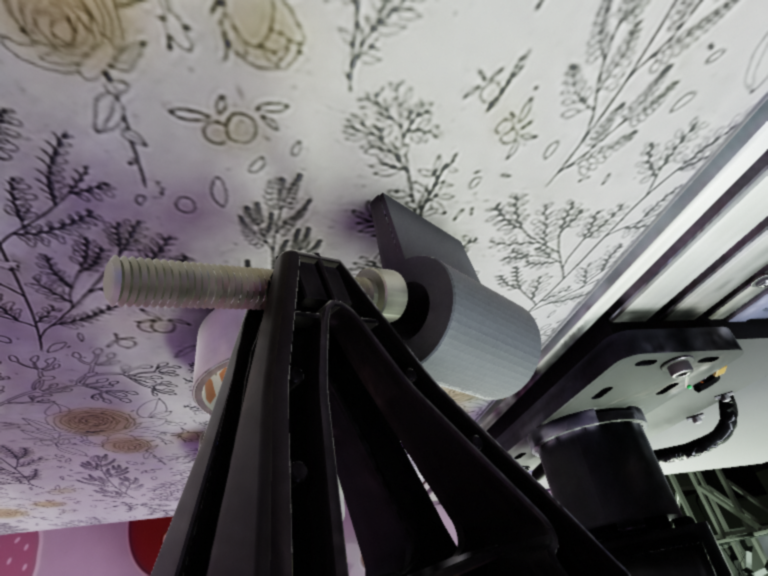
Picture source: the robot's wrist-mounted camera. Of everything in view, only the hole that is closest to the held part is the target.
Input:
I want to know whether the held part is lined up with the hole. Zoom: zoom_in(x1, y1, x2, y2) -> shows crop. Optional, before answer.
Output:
zoom_in(240, 160, 500, 420)
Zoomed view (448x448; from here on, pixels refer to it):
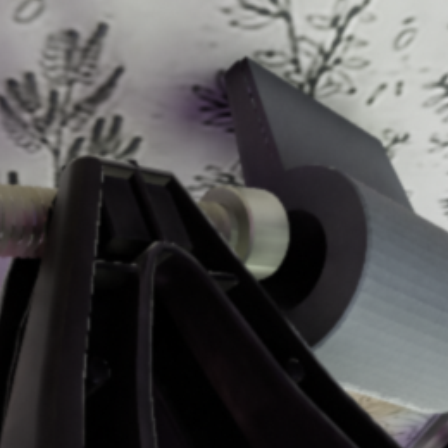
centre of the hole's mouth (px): (285, 260)
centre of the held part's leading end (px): (258, 234)
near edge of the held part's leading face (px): (291, 246)
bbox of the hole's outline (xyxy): [247, 209, 326, 312]
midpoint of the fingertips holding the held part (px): (99, 205)
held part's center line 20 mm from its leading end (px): (149, 228)
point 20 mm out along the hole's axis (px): (181, 216)
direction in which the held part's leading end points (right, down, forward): [0.71, 0.05, 0.70]
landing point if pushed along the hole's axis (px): (279, 243)

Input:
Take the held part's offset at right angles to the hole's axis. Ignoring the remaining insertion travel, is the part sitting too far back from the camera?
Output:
Yes.

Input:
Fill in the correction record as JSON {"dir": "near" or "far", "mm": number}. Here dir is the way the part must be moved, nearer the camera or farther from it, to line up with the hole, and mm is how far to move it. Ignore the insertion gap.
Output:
{"dir": "near", "mm": 3}

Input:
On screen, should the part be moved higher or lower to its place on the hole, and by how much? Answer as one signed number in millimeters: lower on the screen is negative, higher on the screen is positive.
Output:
-2 mm

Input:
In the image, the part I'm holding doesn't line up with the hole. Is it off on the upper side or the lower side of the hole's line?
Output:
upper

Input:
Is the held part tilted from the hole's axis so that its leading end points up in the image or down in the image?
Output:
up

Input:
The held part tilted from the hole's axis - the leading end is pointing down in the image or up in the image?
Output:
up

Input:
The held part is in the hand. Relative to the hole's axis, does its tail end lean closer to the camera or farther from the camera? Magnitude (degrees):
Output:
7° closer
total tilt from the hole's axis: 16°
